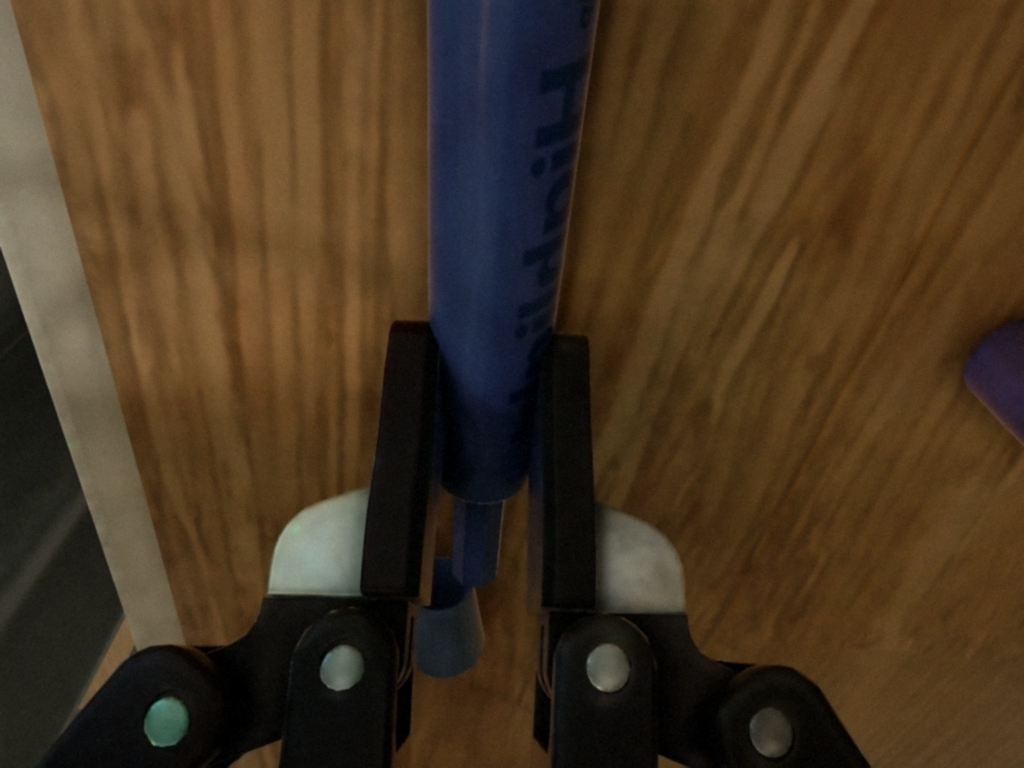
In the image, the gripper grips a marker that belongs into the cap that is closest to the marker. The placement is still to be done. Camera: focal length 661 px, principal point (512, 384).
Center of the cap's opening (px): (439, 583)
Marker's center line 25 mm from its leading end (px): (481, 475)
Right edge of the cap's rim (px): (470, 580)
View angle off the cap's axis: 37°
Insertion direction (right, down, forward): [0.00, 0.80, 0.60]
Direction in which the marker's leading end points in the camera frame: [-0.08, 0.80, 0.60]
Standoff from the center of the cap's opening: 17 mm
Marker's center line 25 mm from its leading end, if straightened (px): (469, 475)
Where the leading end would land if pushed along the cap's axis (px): (478, 621)
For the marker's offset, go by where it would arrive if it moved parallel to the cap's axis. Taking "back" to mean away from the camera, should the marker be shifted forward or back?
back
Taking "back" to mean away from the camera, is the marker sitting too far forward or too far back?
too far forward
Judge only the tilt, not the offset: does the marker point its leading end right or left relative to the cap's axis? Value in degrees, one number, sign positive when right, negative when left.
-4
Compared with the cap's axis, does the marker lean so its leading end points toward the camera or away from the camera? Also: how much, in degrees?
Away, 1°
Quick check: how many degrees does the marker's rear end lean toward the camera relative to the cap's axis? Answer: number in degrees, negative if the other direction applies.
1
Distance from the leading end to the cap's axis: 13 mm
